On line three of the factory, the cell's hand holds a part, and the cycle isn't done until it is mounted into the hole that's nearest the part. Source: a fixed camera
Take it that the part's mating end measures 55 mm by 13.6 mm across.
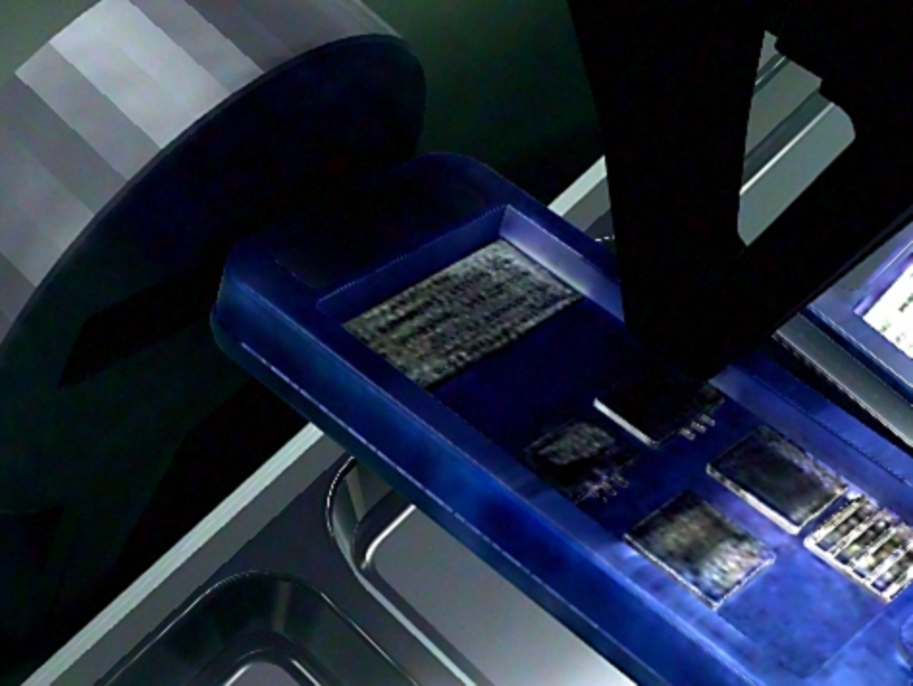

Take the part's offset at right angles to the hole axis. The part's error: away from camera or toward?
Away from the camera.
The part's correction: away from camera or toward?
Toward the camera.
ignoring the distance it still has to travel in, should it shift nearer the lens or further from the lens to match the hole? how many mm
nearer the lens, 8 mm
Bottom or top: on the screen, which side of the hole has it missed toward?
top
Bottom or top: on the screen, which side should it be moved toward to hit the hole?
bottom
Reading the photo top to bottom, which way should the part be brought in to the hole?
Toward the bottom
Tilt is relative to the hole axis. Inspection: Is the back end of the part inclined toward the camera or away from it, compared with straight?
The back end is inclined 8.0° toward the camera.
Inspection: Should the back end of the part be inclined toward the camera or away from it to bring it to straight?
The back end should be inclined 8.0° away from the camera.
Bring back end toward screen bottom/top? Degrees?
Toward screen bottom, 5.3°
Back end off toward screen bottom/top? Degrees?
Toward screen top, 5.3°
